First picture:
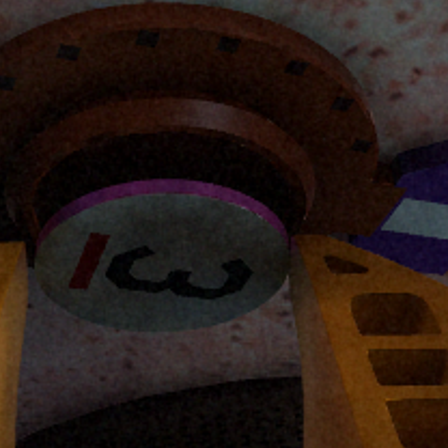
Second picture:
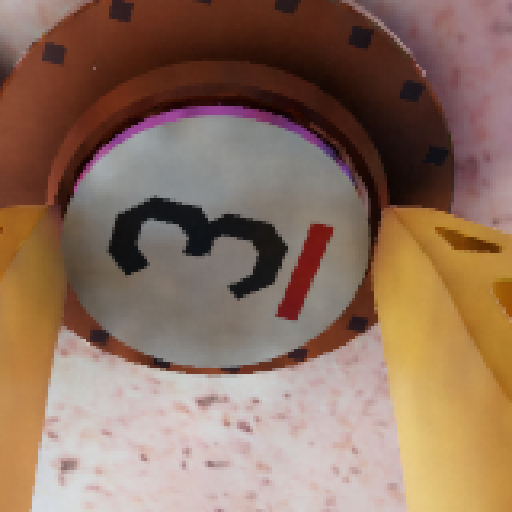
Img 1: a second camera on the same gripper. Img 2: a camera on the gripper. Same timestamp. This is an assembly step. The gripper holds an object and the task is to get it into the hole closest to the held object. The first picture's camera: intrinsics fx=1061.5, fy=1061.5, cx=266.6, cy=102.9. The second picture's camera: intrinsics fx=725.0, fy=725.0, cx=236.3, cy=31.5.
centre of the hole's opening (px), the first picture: (162, 216)
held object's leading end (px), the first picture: (163, 252)
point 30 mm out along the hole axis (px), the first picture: (166, 391)
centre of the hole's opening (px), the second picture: (217, 230)
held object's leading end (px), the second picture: (216, 236)
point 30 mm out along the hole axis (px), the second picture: (213, 410)
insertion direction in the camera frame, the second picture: [-0.01, -0.37, 0.93]
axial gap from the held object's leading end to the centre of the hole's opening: 4.9 mm
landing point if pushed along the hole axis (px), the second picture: (217, 214)
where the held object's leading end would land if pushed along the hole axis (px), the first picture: (163, 226)
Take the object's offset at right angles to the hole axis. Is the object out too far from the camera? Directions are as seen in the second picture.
No
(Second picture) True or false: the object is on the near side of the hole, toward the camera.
True
